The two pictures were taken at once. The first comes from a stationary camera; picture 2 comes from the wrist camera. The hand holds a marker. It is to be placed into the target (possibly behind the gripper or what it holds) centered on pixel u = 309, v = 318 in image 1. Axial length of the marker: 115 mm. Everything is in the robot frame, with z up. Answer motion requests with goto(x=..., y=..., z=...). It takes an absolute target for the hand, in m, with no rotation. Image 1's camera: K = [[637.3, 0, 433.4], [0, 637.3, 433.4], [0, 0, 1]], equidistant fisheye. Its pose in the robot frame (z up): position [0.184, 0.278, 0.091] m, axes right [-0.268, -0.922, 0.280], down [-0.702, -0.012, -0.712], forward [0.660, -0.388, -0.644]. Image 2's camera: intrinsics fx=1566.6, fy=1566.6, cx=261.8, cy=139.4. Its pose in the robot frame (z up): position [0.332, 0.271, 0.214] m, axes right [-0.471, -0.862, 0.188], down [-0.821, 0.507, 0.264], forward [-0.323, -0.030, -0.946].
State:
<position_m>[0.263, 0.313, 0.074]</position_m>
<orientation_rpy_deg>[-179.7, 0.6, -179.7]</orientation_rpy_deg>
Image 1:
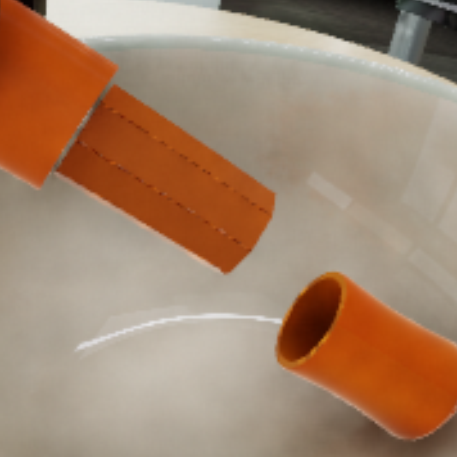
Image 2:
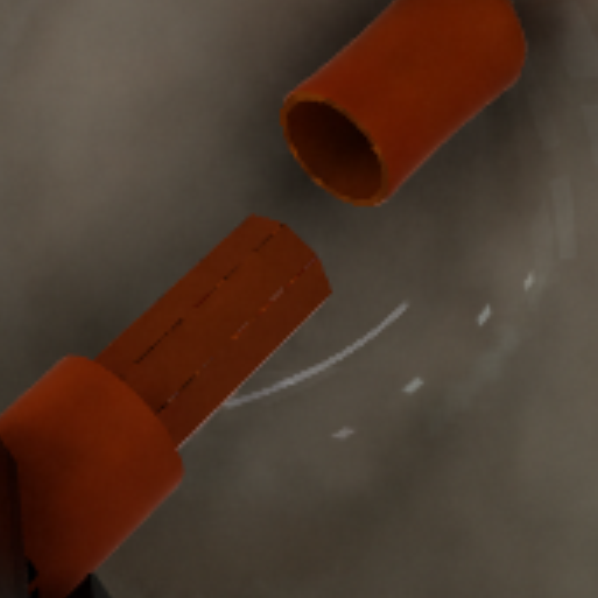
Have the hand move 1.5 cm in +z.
goto(x=0.263, y=0.313, z=0.089)
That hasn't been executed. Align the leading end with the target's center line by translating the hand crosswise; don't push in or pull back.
goto(x=0.266, y=0.317, z=0.068)
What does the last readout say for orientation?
[-179.7, 0.6, -179.7]
